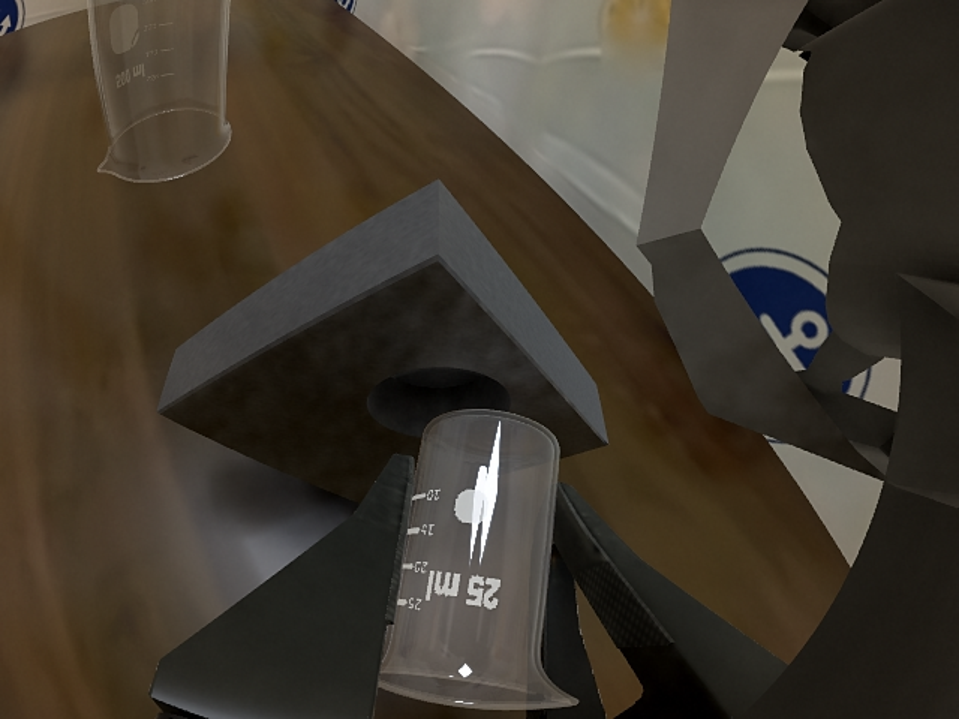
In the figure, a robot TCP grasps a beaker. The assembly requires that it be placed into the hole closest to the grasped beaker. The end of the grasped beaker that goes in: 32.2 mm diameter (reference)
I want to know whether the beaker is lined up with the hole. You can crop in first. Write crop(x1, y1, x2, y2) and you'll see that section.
crop(300, 139, 880, 719)
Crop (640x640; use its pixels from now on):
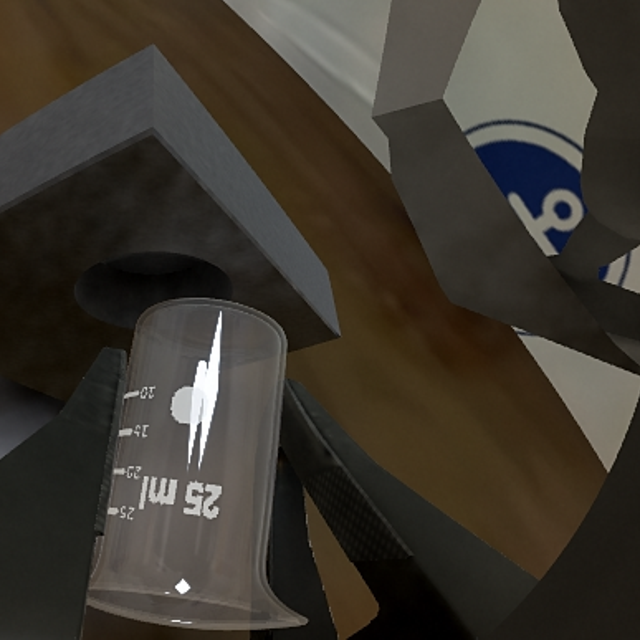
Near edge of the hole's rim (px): [147, 251]
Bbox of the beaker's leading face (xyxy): [142, 292, 283, 350]
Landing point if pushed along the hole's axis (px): [211, 303]
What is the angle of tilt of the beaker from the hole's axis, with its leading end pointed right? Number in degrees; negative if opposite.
10.9
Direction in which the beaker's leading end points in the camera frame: [0.13, -0.85, 0.51]
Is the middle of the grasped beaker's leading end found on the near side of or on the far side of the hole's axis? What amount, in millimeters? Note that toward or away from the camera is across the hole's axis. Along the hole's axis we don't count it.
Far side, 5 mm
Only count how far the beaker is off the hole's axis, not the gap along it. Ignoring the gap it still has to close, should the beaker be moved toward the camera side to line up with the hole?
Yes
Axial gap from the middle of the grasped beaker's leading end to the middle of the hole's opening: 5 mm
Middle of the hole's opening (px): [153, 295]
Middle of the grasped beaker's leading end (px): [212, 324]
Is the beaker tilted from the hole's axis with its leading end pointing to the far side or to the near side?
Near side
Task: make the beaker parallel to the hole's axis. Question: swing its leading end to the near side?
No
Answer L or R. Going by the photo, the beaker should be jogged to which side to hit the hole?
L
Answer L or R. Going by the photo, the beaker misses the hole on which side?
R
